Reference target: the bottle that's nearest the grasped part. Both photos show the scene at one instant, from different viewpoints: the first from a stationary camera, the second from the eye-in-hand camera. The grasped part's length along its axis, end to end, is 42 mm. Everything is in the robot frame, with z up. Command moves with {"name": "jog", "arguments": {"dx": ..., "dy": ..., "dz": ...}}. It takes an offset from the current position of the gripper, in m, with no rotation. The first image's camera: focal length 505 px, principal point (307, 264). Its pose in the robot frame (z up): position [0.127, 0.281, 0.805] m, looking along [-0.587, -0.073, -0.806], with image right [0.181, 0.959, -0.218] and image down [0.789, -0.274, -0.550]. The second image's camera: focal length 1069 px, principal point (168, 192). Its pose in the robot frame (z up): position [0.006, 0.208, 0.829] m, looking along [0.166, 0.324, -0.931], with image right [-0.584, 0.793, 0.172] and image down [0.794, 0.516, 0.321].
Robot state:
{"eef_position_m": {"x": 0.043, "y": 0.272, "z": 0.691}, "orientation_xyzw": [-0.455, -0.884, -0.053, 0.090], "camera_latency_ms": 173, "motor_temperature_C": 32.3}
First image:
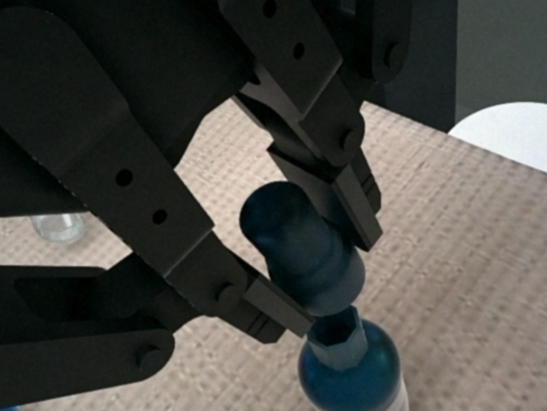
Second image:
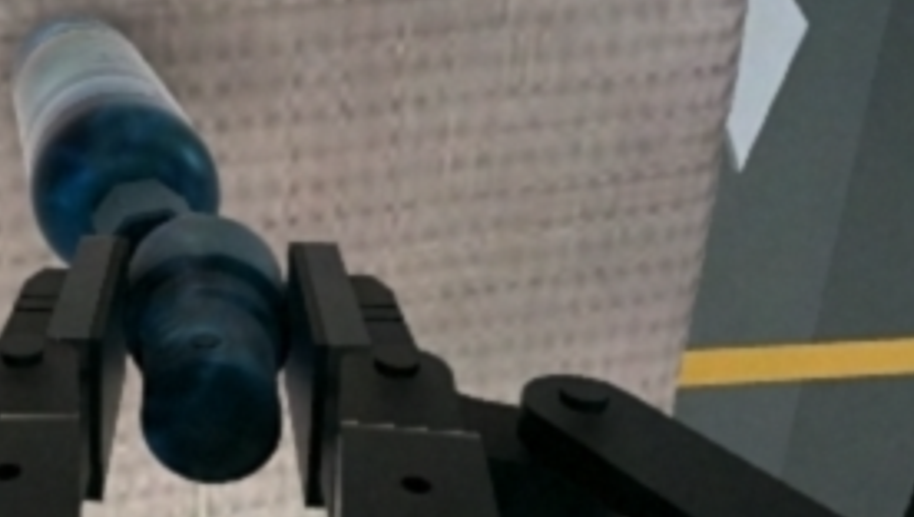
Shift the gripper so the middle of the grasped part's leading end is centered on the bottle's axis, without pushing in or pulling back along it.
{"name": "jog", "arguments": {"dx": 0.005, "dy": -0.003, "dz": 0.000}}
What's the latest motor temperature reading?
32.3 C
